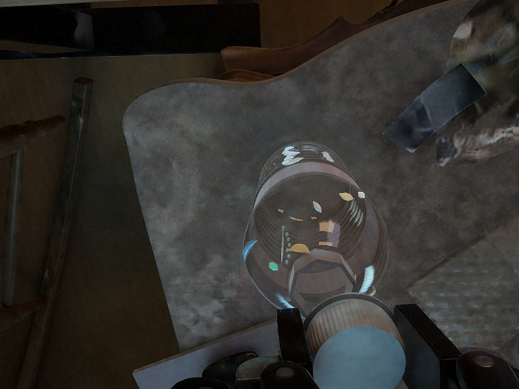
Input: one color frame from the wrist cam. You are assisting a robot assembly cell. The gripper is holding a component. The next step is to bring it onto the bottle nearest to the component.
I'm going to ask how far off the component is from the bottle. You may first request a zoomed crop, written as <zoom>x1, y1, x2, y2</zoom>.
<zoom>220, 179, 430, 389</zoom>
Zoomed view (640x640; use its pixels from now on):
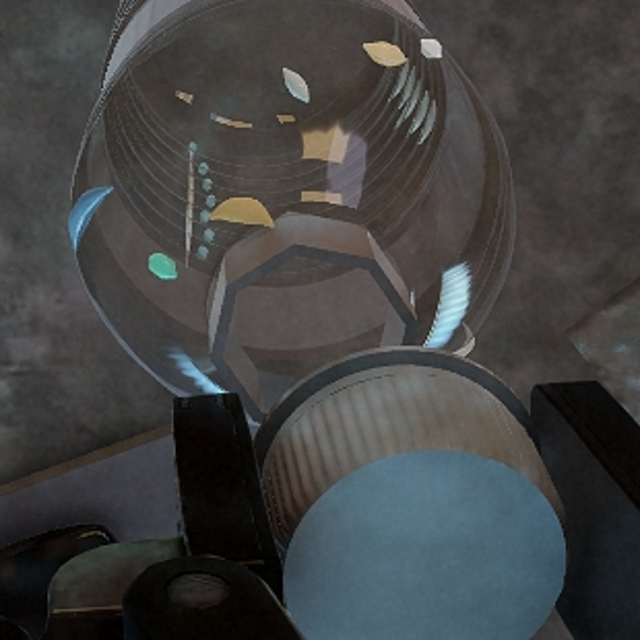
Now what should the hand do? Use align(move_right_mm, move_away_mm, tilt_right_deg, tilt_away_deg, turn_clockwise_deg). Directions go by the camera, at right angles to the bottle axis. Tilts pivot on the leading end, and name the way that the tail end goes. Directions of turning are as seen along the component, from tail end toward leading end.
align(-5.3, -6.3, -3, -7, 0)
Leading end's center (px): (392, 474)
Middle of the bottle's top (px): (313, 341)
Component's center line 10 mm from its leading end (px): (412, 534)
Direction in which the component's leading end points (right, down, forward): [-0.03, -0.33, 0.94]
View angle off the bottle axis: 24°
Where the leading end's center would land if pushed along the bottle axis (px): (369, 382)
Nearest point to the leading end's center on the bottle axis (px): (329, 429)
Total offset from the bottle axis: 8.2 mm
